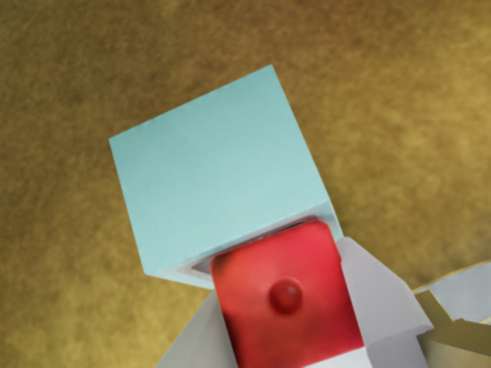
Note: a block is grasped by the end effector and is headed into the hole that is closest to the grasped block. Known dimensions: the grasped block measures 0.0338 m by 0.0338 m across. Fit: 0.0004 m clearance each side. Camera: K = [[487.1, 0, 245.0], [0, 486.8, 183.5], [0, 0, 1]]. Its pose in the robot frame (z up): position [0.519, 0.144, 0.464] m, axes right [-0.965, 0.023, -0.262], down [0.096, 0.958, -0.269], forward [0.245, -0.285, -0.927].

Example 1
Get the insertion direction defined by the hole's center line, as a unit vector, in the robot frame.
[0.31, -0.95, 0.00]
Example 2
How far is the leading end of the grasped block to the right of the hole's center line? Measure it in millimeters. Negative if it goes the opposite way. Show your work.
Leading end at (271, 247), hole at (259, 253)
Gap along the axis ≈ 0.5 mm
Pushed straight in, it lands at (271, 245)
Its miss has a component of 13.9 px to the right
Scale that way ≈ 3.35 px/mm
Offset = 13.9 / 3.35 = 4.1 mm
Final answer: 4.1
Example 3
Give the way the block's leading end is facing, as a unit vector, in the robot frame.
[0.29, -0.96, 0.00]
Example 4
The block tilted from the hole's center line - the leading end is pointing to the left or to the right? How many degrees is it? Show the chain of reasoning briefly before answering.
Leading end at (271, 247)
30 mm back along its center line: (307, 349)
If it were straight, that would be at (309, 348)
The difference has a component of 2.4 px to the left
At about 3.67 px/mm, that's 2.4 / 3.67 = 0.7 mm
Its back end leans asin(0.7 / 30) = 1° that way, so its leading end points to the right
Final answer: Right, 1°
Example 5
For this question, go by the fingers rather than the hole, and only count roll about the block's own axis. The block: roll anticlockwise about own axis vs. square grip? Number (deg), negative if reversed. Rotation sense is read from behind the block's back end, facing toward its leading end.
-5
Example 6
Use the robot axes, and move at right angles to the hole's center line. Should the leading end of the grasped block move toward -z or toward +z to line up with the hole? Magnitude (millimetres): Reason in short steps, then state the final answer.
Move to the right ≈ -4.2 mm, along [-0.94, -0.31, -0.16]
Move away from the viewer ≈ 4.6 mm, along [0.15, 0.05, -0.99]
z: -4.2 × -0.16 + 4.6 × -0.99 = -3.9 mm
Final answer: -z, 3.9 mm
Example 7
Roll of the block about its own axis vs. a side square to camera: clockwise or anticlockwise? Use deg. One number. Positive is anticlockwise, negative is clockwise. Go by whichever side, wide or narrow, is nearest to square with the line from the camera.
3
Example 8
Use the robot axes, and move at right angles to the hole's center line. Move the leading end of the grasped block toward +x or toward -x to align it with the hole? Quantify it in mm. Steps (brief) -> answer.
Move to the right ≈ -4.2 mm, along [-0.94, -0.31, -0.16]
Move away from the viewer ≈ 4.6 mm, along [0.15, 0.05, -0.99]
x: -4.2 × -0.94 + 4.6 × 0.15 = 4.6 mm
Final answer: +x, 4.6 mm
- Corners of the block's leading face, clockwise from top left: (205, 256), (323, 213), (325, 239), (230, 273)
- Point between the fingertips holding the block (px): (291, 288)
